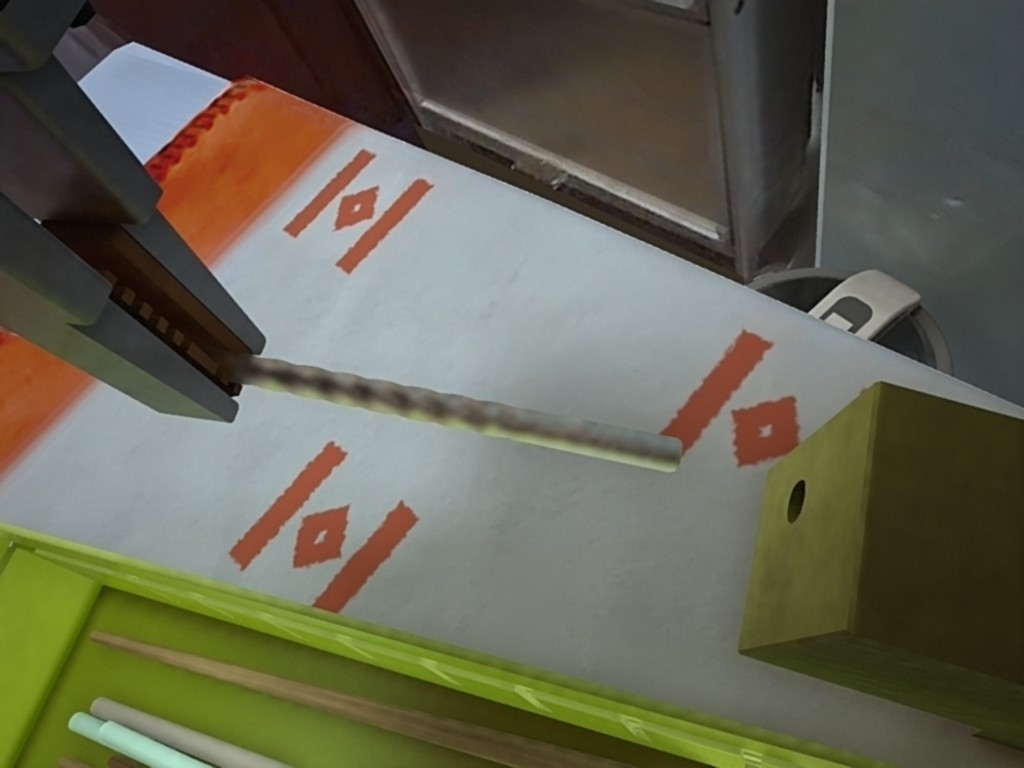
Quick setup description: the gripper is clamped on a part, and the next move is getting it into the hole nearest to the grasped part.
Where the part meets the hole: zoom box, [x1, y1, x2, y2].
[550, 220, 940, 610]
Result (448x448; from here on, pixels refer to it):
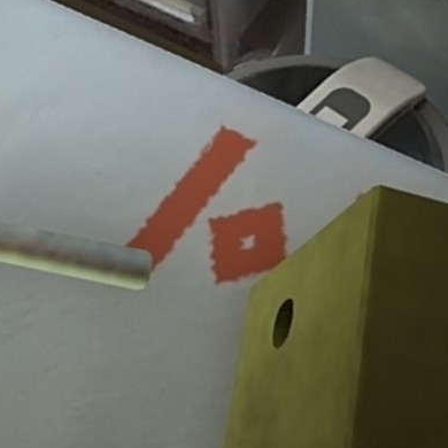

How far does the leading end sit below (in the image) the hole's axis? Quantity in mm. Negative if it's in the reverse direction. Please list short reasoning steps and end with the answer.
Leading end at [149, 271], hole at [282, 322]
Gap along the axis ≈ 20.3 mm
Pushed straight in, it lands at [289, 311]
Its miss has a component of 12.3 px toward the top of the picture
Scale that way ≈ 7.04 px/mm
Offset = 12.3 / 7.04 = 1.7 mm
=> -1.7

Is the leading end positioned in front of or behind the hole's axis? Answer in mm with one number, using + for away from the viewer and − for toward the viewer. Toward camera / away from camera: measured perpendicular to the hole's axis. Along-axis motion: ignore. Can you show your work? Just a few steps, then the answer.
Leading end at [149, 271], hole at [282, 322]
Gap along the axis ≈ 20.3 mm
Pushed straight in, it lands at [289, 311]
Its miss has a component of 3.4 px toward the viewer
Scale that way ≈ 2.26 px/mm
Offset = 3.4 / 2.26 = 1.5 mm
=> -1.5

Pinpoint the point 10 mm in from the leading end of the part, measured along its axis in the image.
[80, 257]

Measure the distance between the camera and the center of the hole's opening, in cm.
13.3 cm

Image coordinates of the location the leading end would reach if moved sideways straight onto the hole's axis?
[144, 282]

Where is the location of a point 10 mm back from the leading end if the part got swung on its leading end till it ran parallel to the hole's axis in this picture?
[81, 252]
